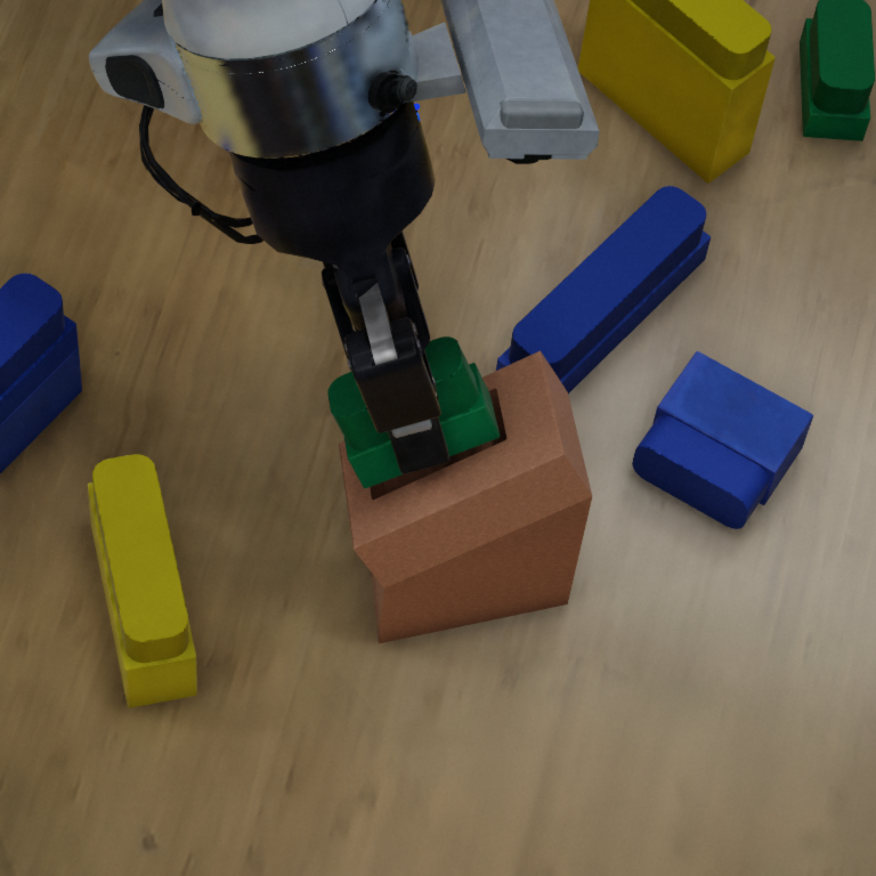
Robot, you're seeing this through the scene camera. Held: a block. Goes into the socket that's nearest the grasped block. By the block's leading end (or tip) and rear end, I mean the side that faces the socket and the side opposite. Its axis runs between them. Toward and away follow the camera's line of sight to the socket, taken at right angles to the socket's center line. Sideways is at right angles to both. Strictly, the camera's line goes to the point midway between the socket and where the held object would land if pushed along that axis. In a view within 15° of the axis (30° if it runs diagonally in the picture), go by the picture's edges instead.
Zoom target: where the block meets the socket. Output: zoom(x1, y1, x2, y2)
zoom(300, 310, 590, 600)
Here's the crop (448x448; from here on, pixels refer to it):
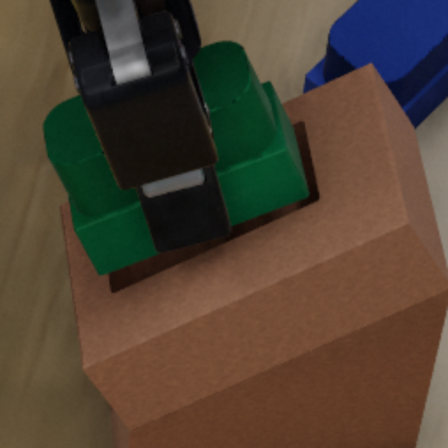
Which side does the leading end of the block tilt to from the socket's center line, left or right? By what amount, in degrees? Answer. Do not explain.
Left, 7°
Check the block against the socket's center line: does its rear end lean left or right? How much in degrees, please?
Right, 7°
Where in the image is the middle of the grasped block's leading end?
[196, 201]
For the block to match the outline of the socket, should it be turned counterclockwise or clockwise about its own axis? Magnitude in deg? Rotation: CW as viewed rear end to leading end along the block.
Clockwise, 2°
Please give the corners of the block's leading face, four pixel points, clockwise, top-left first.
[86, 206], [293, 126], [310, 196], [98, 277]
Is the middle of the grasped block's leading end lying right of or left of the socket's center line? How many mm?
Left, 2 mm
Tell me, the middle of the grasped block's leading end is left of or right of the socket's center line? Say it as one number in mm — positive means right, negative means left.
-2
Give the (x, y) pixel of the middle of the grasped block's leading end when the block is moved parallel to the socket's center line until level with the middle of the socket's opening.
[203, 211]
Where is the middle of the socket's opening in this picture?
[207, 206]
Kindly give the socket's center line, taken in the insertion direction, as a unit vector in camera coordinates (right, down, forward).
[0.44, 0.62, 0.65]
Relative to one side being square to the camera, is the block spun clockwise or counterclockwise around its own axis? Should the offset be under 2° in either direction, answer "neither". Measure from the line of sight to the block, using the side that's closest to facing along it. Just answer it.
Clockwise
